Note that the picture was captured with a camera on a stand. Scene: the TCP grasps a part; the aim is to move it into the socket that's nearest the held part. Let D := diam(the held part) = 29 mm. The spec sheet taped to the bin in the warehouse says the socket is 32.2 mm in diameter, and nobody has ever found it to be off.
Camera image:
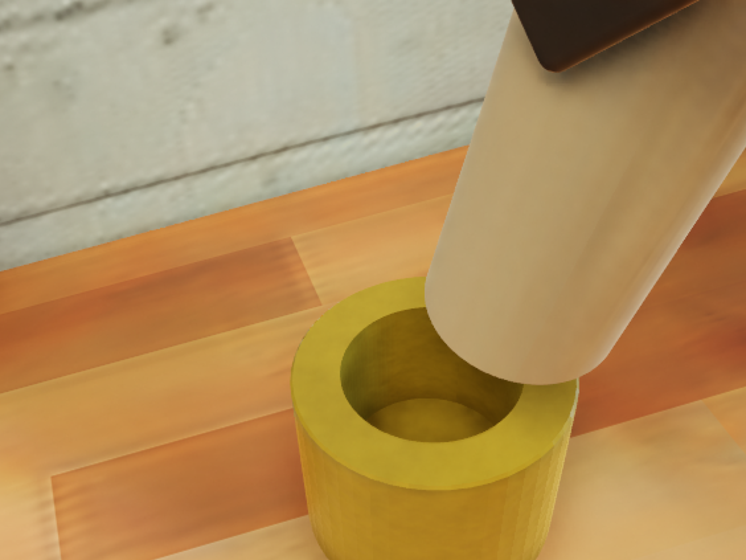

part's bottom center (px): (519, 305)
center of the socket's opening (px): (430, 370)
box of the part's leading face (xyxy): [423, 233, 616, 385]
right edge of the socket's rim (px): (524, 377)
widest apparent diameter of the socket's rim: 184 px
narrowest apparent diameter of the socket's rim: 135 px
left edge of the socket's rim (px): (340, 363)
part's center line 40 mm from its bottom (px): (624, 87)
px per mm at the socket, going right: 5.7
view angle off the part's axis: 42°
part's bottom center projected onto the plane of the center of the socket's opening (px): (506, 403)
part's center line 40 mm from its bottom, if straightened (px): (552, 59)

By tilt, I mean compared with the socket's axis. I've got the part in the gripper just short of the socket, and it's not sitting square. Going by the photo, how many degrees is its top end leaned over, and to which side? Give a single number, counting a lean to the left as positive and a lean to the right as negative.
-11°

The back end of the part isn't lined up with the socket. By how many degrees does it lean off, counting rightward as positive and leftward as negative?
+11°

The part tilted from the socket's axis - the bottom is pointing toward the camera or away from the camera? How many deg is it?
away, 6°

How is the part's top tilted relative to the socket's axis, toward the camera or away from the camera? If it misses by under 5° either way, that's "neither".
toward

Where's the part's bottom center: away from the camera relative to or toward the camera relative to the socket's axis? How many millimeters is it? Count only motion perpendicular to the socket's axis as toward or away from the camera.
toward, 6.3 mm

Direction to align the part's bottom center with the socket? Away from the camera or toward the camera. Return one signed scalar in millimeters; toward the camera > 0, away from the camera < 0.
-6.3
